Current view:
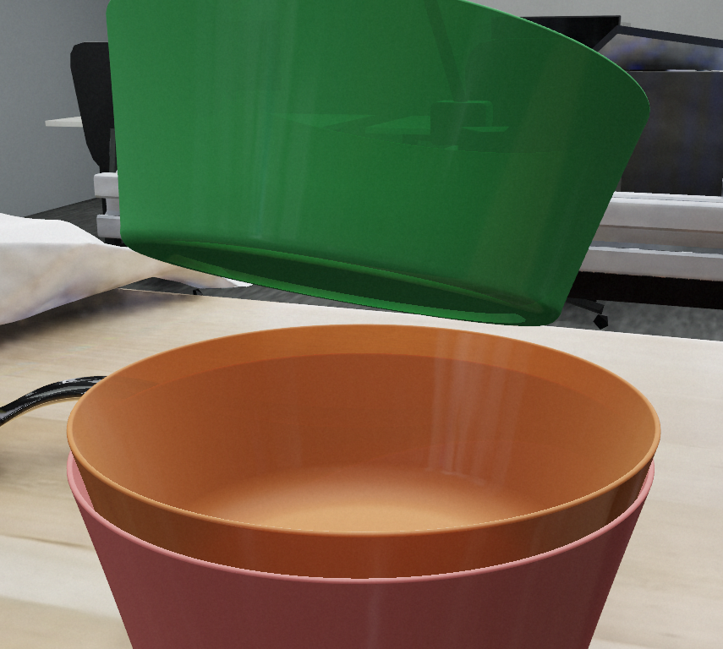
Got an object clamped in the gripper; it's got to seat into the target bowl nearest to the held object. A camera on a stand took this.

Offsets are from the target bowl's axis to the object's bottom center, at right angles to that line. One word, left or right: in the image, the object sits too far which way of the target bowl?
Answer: left
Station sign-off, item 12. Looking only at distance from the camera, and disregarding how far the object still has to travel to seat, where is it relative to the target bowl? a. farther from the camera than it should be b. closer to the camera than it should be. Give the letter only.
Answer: a
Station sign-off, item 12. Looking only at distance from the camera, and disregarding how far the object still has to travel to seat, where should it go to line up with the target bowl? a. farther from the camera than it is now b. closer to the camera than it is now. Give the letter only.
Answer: b
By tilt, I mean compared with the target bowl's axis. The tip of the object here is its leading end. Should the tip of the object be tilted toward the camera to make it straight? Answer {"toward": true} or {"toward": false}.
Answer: {"toward": false}
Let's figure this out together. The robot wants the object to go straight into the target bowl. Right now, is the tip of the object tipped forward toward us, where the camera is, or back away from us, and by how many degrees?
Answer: Forward toward us, 18 degrees.
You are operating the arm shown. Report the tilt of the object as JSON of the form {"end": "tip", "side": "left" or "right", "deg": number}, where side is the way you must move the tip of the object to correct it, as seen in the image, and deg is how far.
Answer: {"end": "tip", "side": "right", "deg": 11}
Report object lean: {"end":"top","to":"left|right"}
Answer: {"end":"top","to":"right"}
